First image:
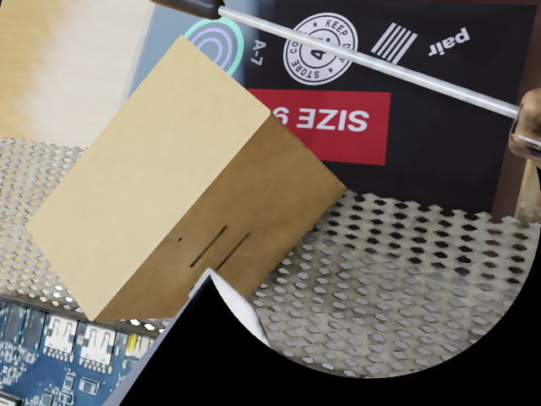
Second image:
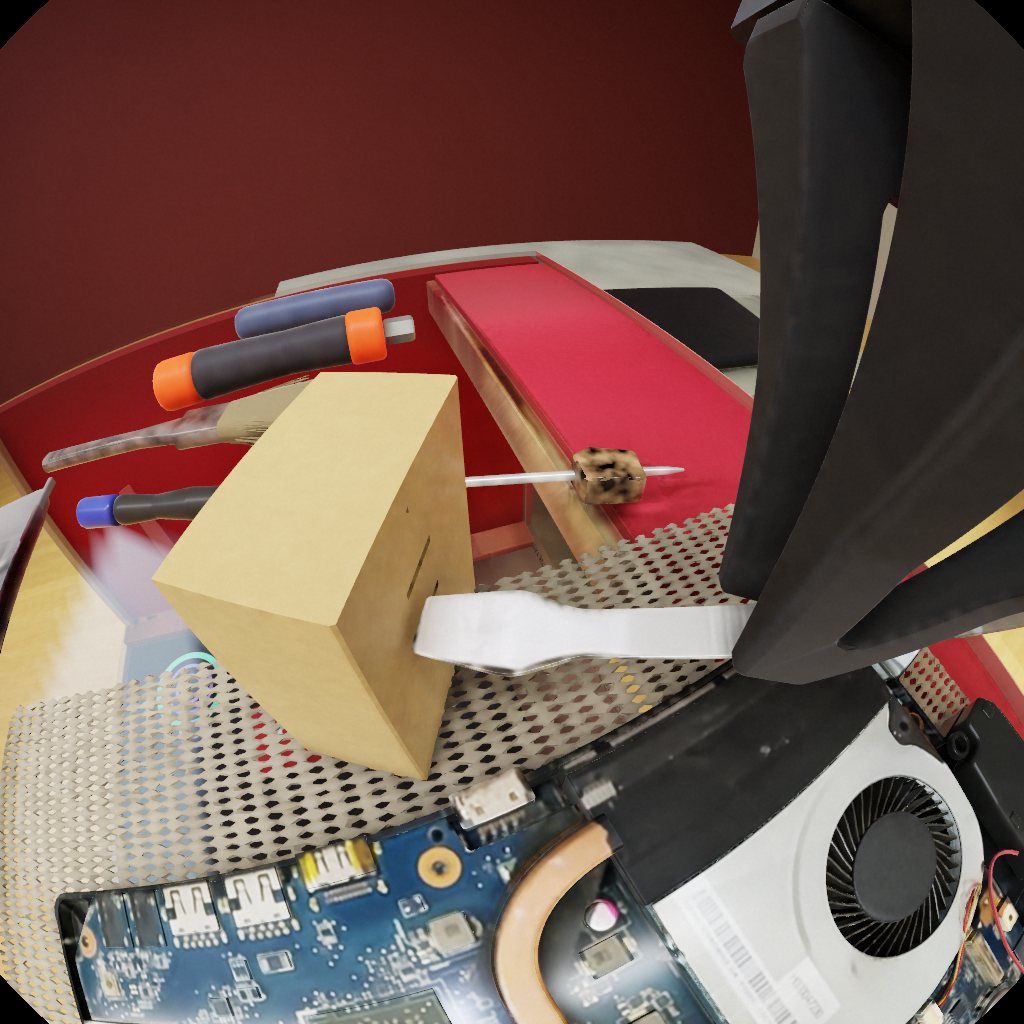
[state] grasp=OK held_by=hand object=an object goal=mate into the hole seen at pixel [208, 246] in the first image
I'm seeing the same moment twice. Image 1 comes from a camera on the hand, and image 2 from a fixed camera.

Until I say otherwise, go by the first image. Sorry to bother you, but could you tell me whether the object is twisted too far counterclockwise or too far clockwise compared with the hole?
Counterclockwise
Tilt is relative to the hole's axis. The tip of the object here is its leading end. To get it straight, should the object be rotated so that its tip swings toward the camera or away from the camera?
Toward the camera
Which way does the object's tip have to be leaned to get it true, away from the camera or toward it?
Toward
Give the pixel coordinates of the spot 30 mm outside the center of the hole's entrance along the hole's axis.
(295, 342)
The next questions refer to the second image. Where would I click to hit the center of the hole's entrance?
(419, 566)
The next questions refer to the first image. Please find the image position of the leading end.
(196, 278)
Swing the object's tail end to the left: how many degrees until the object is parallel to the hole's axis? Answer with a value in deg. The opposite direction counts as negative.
0
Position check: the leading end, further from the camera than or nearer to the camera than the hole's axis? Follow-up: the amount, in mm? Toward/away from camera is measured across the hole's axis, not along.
6.8 mm further
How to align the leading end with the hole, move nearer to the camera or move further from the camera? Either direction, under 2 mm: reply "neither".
Nearer
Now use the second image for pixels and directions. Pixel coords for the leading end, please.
(415, 625)
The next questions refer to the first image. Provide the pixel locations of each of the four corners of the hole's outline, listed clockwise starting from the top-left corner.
(225, 224), (228, 225), (192, 267), (188, 267)
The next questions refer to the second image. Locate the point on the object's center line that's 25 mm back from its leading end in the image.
(571, 631)
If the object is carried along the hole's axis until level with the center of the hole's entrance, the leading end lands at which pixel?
(407, 623)
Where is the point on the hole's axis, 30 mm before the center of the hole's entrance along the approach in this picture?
(600, 588)
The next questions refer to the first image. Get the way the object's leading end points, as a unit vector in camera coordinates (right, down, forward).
[-0.63, -0.58, 0.52]
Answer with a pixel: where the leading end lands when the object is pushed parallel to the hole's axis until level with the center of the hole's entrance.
(193, 275)
